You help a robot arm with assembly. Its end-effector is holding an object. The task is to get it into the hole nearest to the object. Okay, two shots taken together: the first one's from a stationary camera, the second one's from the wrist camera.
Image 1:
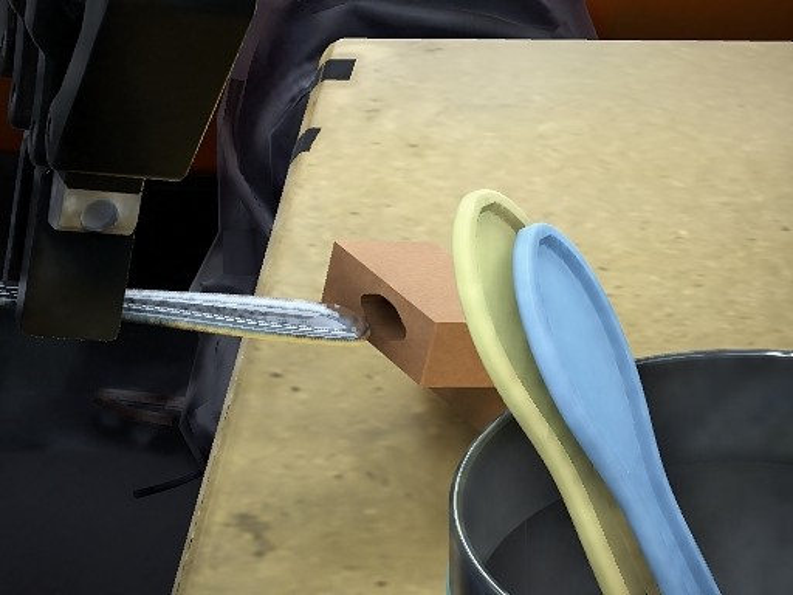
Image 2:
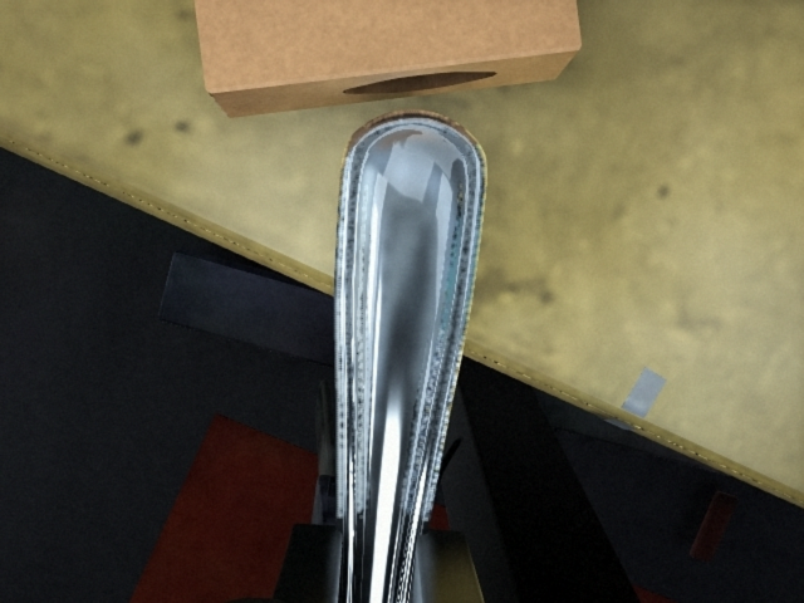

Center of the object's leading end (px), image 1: [368, 327]
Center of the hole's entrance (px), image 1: [383, 316]
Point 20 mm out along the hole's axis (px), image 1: [306, 316]
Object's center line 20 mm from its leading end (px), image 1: [284, 319]
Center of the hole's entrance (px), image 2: [419, 82]
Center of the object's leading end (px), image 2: [420, 109]
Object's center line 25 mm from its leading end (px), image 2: [403, 284]
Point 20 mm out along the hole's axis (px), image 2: [437, 225]
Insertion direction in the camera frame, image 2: [-0.12, -0.99, 0.00]
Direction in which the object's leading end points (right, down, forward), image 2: [0.09, -1.00, 0.00]
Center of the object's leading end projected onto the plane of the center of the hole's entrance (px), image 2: [417, 87]
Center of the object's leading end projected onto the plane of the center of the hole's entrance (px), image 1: [380, 327]
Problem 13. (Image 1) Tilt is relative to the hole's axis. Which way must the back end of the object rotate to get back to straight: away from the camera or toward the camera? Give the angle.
Toward the camera, 11.8°
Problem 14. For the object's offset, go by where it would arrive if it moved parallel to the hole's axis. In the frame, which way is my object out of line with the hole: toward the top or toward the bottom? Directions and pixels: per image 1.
bottom
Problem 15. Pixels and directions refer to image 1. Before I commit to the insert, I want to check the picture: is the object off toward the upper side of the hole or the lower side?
It's off toward the lower side in the picture.
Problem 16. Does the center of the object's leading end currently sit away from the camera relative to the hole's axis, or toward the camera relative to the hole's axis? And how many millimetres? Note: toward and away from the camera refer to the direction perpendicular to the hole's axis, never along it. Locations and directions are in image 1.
1.2 mm away
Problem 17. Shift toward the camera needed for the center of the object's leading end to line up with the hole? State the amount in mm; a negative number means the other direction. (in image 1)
+1.2
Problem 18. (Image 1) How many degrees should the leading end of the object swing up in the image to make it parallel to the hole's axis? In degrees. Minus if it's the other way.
+4.4
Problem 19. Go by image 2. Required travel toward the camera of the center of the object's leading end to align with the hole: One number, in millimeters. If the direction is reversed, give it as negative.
+2.6
